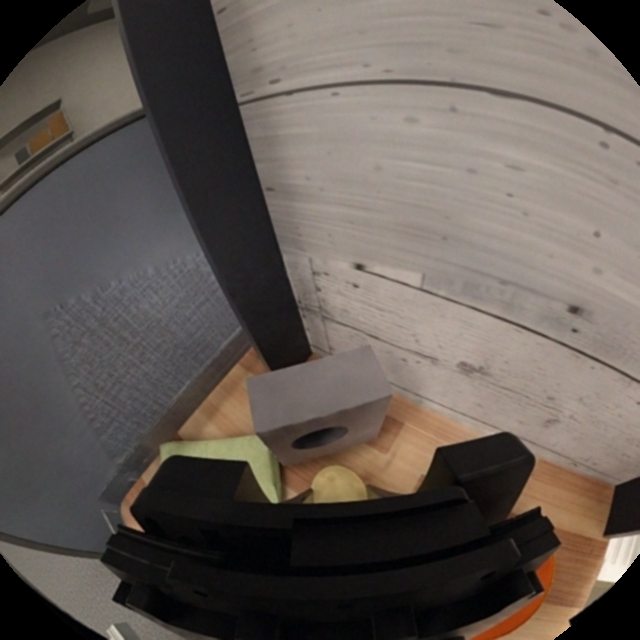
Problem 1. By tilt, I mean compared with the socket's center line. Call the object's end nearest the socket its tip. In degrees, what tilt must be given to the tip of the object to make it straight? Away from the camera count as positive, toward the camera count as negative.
+6°
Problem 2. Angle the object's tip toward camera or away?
away
